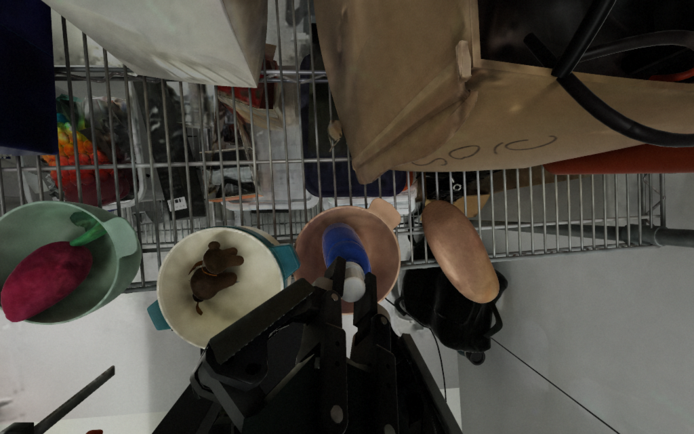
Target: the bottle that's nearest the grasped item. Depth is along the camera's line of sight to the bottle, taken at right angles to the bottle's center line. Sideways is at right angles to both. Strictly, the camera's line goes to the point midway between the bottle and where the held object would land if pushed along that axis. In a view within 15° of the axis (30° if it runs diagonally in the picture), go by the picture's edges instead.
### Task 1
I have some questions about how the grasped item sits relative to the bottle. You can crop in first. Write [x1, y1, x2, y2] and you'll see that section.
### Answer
[300, 220, 400, 320]
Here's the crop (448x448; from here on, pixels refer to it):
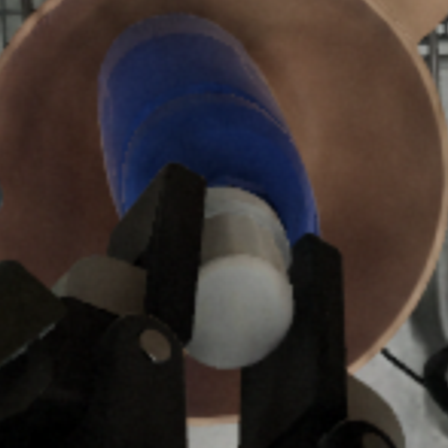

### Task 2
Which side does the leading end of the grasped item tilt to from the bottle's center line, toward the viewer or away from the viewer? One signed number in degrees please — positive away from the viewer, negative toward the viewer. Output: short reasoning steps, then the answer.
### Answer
Leading end at (217, 250)
20 mm back along its center line: (231, 301)
If it were straight, that would be at (232, 283)
The difference has a component of 16.3 px away from the viewer
At about 6.04 px/mm, that's 16.3 / 6.04 = 2.7 mm
Its back end leans asin(2.7 / 20) = 8° that way, so its leading end points toward the viewer
=> -8

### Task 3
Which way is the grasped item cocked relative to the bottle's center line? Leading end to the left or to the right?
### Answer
Right

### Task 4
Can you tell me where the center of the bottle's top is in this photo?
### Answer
(234, 237)

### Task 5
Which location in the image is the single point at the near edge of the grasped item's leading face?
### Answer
(189, 192)

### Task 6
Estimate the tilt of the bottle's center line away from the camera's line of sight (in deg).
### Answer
17

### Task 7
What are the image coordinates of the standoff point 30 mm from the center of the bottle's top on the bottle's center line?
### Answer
(260, 286)

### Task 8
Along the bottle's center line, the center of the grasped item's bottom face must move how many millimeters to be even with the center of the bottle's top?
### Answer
4.5 mm

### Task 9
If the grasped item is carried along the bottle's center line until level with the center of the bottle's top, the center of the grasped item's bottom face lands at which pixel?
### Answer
(214, 243)

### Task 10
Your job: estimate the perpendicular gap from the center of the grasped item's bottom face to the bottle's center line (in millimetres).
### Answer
3.9
